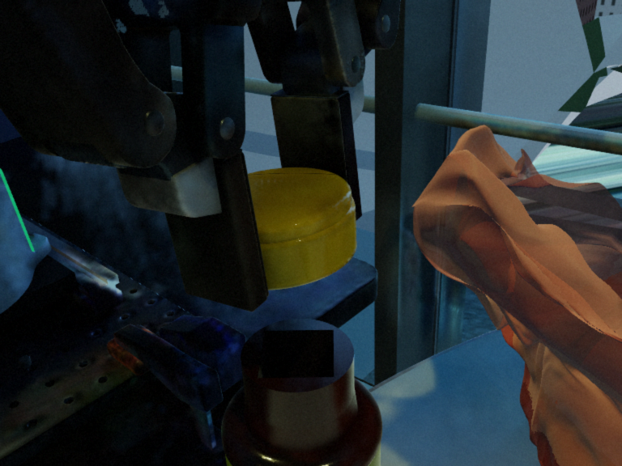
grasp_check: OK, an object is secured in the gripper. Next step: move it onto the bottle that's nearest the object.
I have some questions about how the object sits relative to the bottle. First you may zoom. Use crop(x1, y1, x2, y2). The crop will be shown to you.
crop(90, 140, 390, 440)
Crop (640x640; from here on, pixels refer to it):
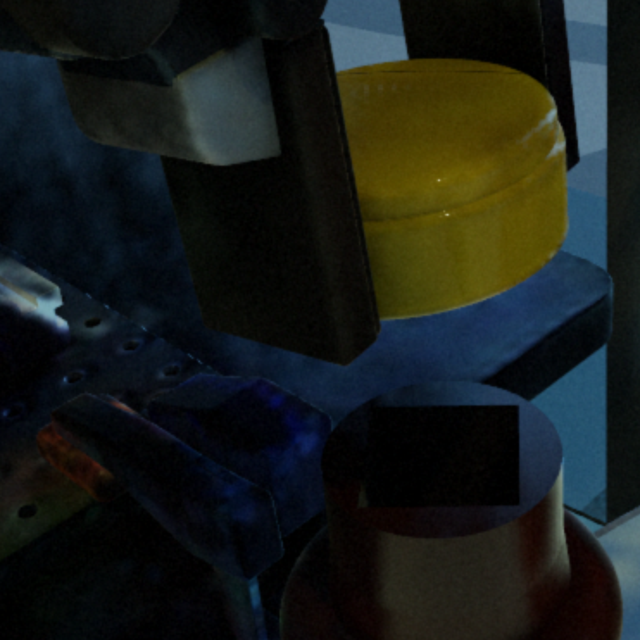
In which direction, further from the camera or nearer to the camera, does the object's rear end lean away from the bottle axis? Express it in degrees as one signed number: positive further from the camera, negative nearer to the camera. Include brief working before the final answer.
If it were straight, the object would be seen about 60° from end-on
It's seen about 63° from end-on
Its rear end leans 63 - 60 = 3° further from the camera, so its leading end points nearer to the camera
So: 3
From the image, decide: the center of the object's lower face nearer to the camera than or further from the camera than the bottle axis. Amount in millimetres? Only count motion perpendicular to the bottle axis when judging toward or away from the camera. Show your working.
Leading end at (407, 234), bottle at (442, 453)
Gap along the axis ≈ 34.0 mm
Pushed straight on, it lands at (423, 450)
Its miss has a component of 5.2 px further from the camera
Scale that way ≈ 4.75 px/mm
Offset = 5.2 / 4.75 = 1.1 mm
So: Further, 1.1 mm
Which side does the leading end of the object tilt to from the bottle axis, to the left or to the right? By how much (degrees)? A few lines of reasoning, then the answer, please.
Leading end at (407, 234)
10 mm back along its center line: (396, 161)
If it were straight, that would be at (402, 163)
The difference has a component of 6.0 px to the left
At about 8.3 px/mm, that's 6.0 / 8.3 = 0.7 mm
Its rear end leans asin(0.7 / 10) = 4° that way, so its leading end points to the right
So: Right, 4°
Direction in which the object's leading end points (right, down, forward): [0.11, 0.89, 0.44]
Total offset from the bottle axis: 2.8 mm
